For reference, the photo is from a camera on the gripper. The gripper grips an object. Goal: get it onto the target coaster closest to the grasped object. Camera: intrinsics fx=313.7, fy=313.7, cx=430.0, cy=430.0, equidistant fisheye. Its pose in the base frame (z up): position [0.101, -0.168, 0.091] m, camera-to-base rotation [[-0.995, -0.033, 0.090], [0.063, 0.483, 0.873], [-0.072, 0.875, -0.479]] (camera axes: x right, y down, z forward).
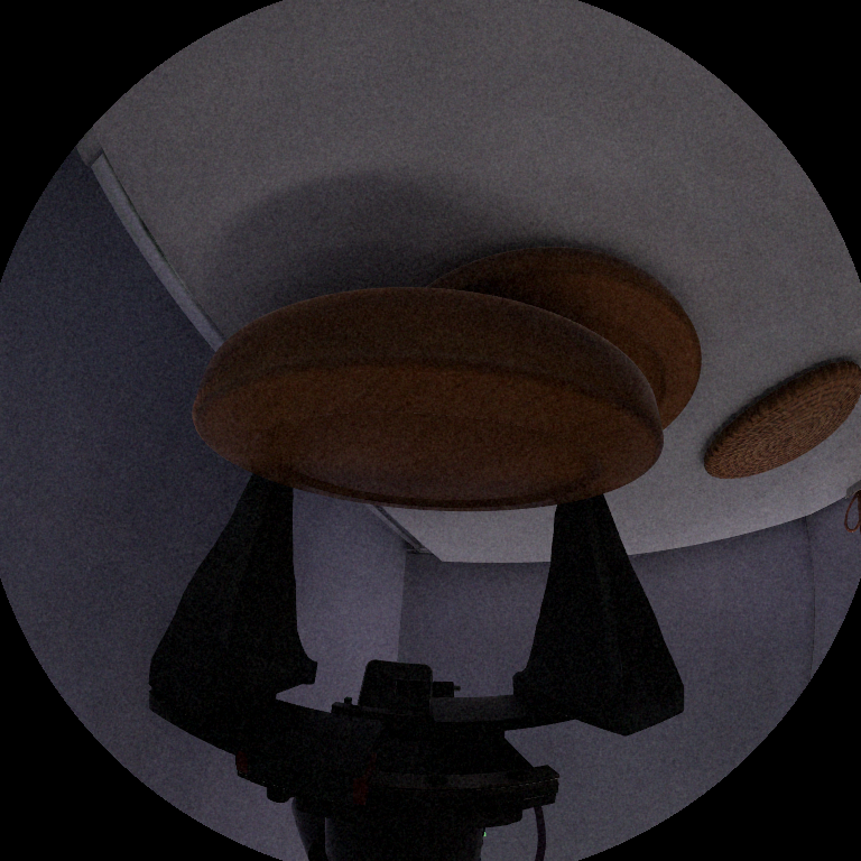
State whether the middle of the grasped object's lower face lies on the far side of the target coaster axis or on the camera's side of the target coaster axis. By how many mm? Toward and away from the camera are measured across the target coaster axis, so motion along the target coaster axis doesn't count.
Camera's side, 13.3 mm
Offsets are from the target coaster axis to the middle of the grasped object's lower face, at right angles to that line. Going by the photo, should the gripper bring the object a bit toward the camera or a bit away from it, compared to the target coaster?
A bit away from the camera, 13.3 mm.
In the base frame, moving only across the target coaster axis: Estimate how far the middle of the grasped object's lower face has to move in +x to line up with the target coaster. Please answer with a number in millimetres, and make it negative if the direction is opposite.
-28.6
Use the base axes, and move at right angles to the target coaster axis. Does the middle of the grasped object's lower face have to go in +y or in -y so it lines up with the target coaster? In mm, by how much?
+y, 9.9 mm
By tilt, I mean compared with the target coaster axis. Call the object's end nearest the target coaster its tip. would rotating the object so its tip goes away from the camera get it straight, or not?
yes
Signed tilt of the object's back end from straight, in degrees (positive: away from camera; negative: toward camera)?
+7.2°
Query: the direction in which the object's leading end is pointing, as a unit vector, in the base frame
[0.01, -0.13, -0.99]
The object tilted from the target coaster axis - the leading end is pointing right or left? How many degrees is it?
Right, 0.5 deg
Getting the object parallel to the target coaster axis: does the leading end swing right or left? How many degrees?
Left, 0.5 deg
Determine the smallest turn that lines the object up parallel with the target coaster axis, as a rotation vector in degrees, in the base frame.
[7, 0, 0]
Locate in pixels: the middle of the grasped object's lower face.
(428, 449)
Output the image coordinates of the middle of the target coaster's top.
(541, 415)
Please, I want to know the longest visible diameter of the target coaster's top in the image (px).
333 px
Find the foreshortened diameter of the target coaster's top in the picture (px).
207 px
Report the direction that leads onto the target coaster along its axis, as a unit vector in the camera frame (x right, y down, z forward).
[0.07, -0.88, 0.48]
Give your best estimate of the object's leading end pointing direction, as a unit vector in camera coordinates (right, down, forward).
[0.06, -0.93, 0.37]
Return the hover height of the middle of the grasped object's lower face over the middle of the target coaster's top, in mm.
15.8 mm
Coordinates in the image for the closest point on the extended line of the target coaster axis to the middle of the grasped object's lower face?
(547, 470)
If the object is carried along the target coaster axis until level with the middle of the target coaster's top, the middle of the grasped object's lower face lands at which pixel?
(433, 389)
